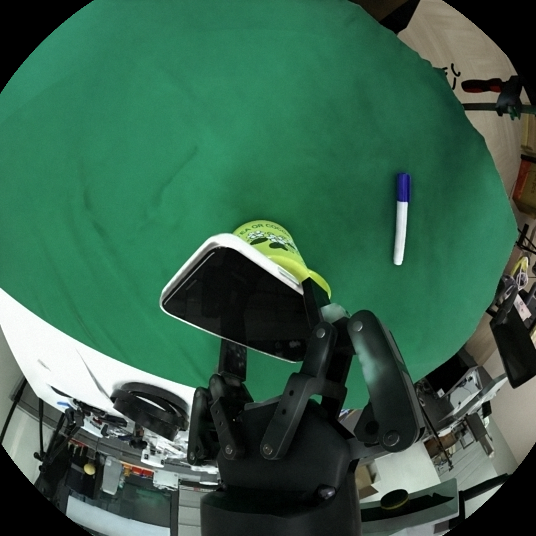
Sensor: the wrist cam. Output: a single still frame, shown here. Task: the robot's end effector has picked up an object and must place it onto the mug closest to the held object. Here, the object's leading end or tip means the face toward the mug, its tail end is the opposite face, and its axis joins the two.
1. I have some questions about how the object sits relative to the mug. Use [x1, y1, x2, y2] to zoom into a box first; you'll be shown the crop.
[90, 110, 380, 400]
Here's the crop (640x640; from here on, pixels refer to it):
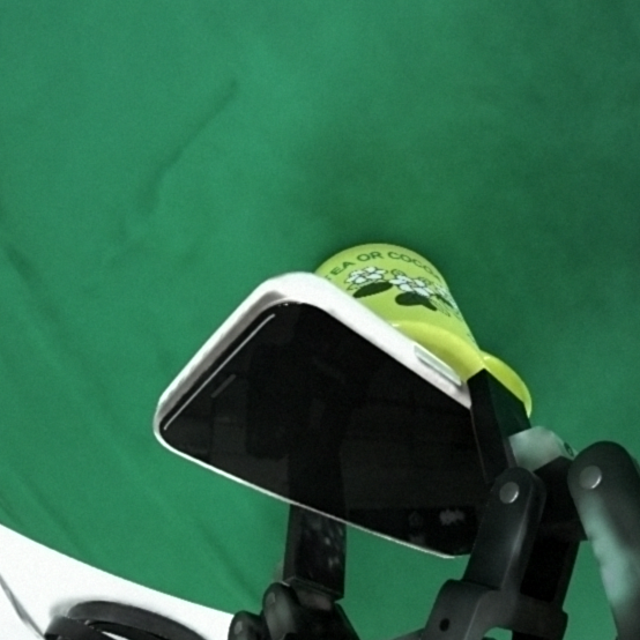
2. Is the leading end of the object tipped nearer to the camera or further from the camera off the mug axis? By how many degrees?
Nearer, 15°
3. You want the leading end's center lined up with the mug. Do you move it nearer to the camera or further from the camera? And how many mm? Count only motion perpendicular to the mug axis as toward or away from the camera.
Further, 14.3 mm
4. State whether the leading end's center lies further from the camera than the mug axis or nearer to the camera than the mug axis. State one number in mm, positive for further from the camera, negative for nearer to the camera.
-14.3
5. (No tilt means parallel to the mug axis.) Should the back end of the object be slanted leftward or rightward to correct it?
It should be slanted rightward.
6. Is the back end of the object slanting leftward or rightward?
It slants leftward.
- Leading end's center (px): (382, 439)
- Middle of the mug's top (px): (392, 421)
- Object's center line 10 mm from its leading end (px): (385, 465)
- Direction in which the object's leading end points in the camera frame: [-0.08, -0.68, 0.72]
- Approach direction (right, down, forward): [-0.10, -0.47, 0.88]
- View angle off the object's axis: 54°
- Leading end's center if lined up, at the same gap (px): (400, 470)
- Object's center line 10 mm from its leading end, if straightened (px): (385, 460)
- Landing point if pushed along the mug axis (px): (376, 391)
